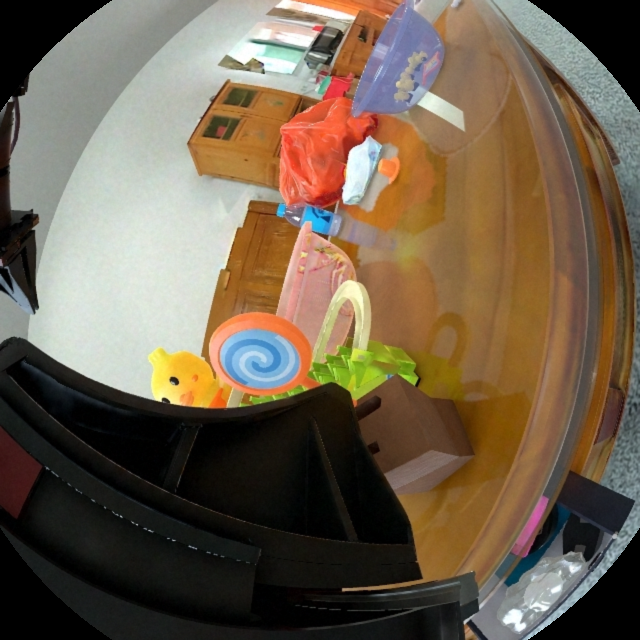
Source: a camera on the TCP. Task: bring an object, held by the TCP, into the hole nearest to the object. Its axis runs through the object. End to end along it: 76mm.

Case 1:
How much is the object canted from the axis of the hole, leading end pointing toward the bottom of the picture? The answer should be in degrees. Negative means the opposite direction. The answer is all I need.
0.3

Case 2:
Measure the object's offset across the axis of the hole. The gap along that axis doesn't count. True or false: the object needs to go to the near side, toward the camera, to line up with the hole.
True

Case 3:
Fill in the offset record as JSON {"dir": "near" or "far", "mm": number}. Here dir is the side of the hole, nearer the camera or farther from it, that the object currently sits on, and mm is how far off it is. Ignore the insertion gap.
{"dir": "far", "mm": 4}

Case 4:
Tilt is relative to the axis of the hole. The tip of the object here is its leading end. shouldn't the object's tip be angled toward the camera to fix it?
no

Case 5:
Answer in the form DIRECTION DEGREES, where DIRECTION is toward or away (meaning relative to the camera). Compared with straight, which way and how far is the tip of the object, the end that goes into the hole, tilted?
toward 10.2

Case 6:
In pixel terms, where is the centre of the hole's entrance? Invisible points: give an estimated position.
(361, 411)

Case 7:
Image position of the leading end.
(355, 404)

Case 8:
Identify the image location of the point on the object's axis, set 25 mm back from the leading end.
(316, 386)

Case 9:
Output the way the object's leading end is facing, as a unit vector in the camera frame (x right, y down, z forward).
[0.77, 0.49, 0.40]

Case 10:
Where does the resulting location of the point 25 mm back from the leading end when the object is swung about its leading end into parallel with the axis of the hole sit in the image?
(321, 389)
